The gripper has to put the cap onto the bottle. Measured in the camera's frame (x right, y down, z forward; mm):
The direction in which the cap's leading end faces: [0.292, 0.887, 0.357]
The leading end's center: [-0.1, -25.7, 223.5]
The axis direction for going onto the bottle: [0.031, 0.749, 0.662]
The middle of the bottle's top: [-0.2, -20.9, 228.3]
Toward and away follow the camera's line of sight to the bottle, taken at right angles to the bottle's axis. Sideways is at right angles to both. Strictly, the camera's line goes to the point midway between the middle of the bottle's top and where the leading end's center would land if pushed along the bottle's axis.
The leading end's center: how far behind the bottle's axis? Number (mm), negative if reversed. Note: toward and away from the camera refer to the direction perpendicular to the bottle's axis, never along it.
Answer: -0.4
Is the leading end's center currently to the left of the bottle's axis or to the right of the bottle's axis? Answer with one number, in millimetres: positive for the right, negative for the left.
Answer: 0.4
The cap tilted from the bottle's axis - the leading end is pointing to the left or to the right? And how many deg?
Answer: 15 degrees right
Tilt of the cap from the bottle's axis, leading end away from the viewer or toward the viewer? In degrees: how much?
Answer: 20 degrees toward
